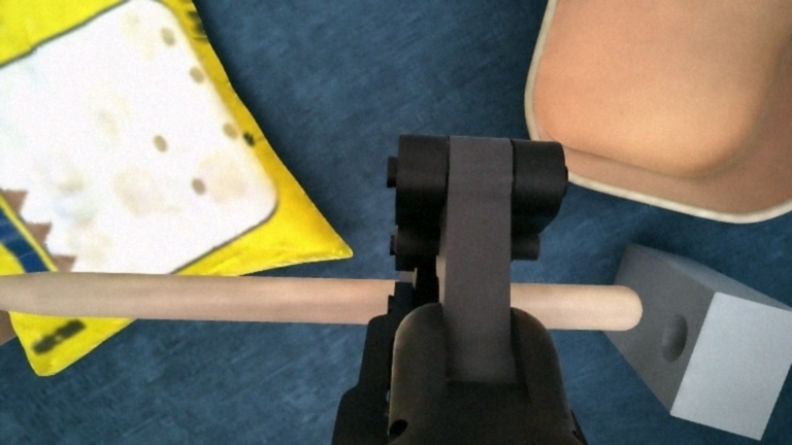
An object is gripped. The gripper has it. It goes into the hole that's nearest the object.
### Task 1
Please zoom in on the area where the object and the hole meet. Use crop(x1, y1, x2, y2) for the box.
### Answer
crop(472, 125, 792, 445)
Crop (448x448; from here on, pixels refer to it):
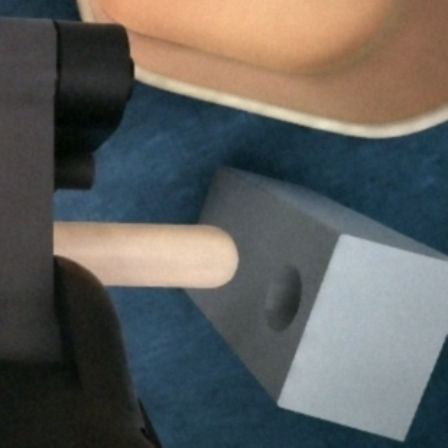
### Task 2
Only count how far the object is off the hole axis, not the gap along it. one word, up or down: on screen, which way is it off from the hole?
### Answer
up
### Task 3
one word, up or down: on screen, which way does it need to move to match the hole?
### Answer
down
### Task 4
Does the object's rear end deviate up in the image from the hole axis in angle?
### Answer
no
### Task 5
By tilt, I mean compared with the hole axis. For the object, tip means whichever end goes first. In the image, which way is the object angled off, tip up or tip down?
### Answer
Tip up
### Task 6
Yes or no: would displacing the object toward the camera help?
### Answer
No
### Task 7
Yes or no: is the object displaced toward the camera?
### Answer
Yes
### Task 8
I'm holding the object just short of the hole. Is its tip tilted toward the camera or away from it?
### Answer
Away from the camera.
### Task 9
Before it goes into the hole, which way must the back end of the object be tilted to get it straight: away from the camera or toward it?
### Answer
The back end must be tilted 6° away from the camera.
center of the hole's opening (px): (282, 298)
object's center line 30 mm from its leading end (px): (109, 254)
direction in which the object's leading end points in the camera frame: [1.00, 0.04, 0.07]
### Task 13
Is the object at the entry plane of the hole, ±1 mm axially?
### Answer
no
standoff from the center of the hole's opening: 19 mm
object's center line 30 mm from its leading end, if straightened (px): (109, 224)
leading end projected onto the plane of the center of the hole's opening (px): (307, 278)
